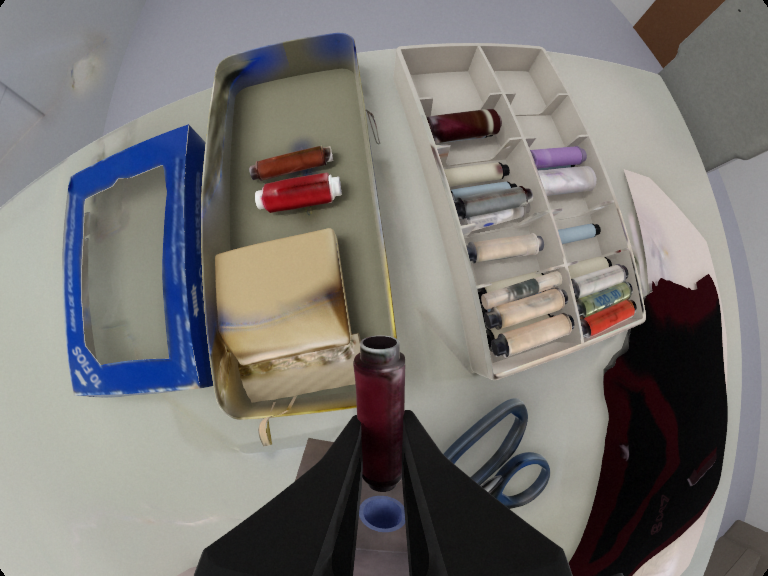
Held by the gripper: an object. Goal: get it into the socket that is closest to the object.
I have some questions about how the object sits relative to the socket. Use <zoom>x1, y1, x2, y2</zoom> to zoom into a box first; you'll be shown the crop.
<zoom>280, 330, 490, 540</zoom>
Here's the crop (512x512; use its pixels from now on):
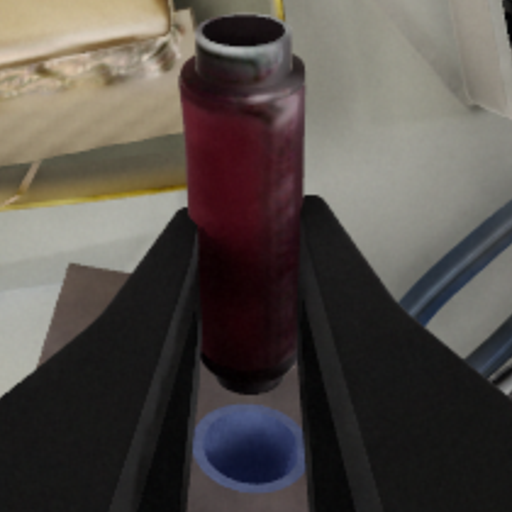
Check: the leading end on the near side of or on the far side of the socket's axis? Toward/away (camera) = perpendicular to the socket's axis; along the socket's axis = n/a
near side
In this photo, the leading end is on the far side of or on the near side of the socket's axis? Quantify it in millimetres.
near side, 2 mm
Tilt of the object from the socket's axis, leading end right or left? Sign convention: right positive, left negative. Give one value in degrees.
9
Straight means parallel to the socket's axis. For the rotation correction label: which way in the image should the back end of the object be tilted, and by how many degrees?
Right, 9°
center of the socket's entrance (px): (251, 446)
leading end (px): (250, 370)
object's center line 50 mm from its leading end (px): (244, 105)
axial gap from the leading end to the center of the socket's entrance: 24 mm
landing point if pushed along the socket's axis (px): (231, 452)
